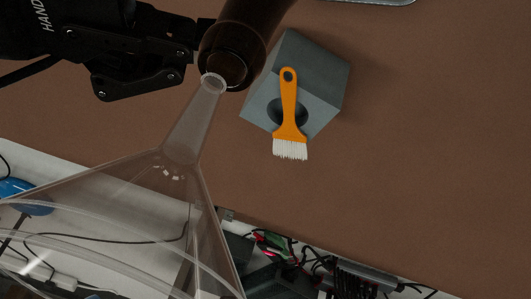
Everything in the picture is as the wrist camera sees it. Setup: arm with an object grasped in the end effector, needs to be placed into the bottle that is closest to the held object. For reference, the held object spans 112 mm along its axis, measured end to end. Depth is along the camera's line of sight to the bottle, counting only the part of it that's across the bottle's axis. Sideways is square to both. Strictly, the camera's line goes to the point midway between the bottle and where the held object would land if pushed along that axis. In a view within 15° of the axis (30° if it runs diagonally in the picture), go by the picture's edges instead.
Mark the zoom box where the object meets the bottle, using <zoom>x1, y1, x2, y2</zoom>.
<zoom>120, 0, 290, 170</zoom>
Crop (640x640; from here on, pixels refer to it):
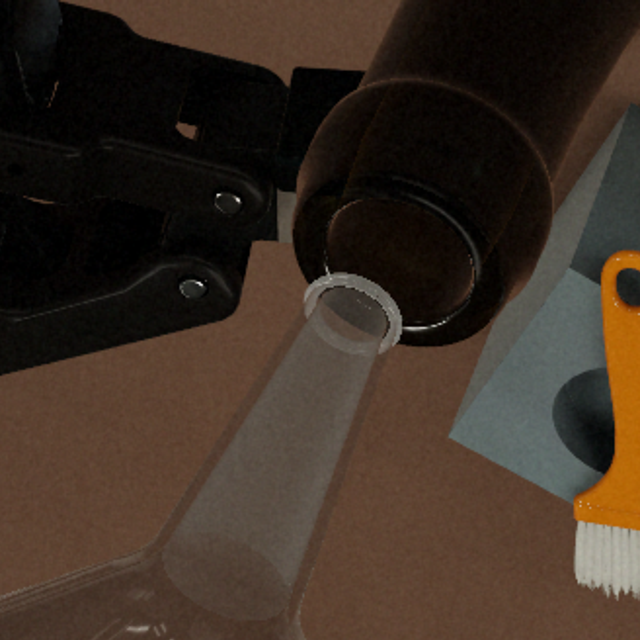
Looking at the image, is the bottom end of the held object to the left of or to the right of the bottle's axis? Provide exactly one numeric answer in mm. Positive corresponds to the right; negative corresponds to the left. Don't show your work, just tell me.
-2
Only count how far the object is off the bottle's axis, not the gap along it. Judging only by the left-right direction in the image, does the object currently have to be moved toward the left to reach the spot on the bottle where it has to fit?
No
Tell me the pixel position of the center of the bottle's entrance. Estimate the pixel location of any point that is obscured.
(396, 265)
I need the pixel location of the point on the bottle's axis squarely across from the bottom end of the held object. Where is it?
(361, 341)
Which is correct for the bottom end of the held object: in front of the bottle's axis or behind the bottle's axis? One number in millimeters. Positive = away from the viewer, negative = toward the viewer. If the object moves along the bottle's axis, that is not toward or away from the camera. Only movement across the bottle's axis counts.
-4
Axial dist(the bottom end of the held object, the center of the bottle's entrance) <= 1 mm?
no
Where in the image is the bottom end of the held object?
(355, 310)
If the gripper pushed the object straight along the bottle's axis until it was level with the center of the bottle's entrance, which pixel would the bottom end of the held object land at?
(391, 234)
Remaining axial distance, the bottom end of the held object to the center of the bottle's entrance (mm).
14 mm
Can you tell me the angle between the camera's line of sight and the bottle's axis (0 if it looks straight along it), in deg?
45 degrees
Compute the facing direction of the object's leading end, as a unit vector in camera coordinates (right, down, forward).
[0.26, -0.74, 0.62]
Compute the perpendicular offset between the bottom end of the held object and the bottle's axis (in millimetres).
5 mm
